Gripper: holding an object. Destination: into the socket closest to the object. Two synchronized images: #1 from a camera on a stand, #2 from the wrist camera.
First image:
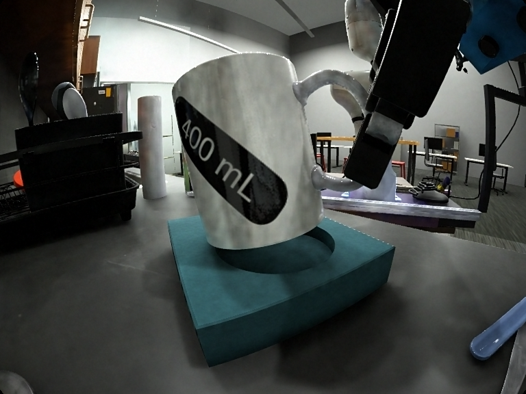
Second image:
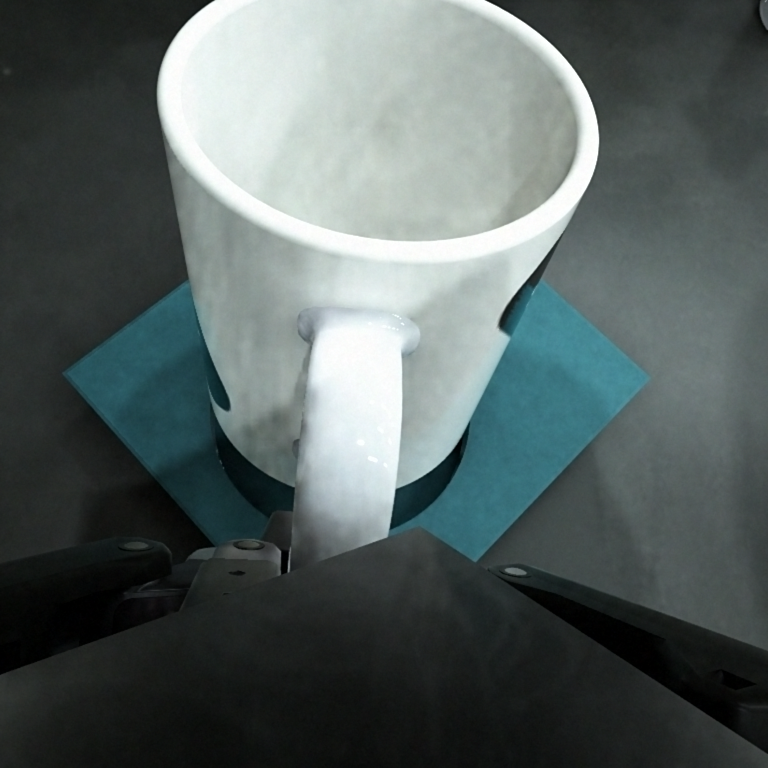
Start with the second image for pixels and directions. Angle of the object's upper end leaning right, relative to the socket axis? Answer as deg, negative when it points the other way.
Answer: +1
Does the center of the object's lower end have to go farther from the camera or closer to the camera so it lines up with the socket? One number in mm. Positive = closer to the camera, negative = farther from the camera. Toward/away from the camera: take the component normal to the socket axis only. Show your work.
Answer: The second image: bottom at (343, 375), socket at (342, 407)
The first image: bottom at (265, 225), socket at (274, 240)
Let g be the gap along the axis, d the offset away from the second image's camera, and s the offset to the right in the second image
s ≈ -0.5 mm
In the second image it looks 10.3 mm out along the axis: 0.31 g + 0.95 d = 10.3
In the first image it looks 11.1 mm out along the axis: 0.9 g + 0.14 d + 0.41 s = 11.1
Solving: g = 11.5 mm, d = 7.1 mm
Answer: +7.1
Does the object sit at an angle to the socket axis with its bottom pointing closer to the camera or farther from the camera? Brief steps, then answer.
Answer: If it were straight, the object would be seen about 21° from end-on
It's seen about 33° from end-on
Its upper end leans 33 - 21 = 12° farther from the camera, so its bottom points closer to the camera
Answer: closer
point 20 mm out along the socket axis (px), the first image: (274, 214)
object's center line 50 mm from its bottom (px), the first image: (249, 155)
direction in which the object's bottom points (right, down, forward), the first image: [0.21, 0.97, 0.15]
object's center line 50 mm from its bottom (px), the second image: (358, 272)
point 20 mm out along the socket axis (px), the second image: (344, 386)
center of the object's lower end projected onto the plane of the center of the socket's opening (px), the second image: (342, 387)
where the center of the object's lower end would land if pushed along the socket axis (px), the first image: (265, 239)
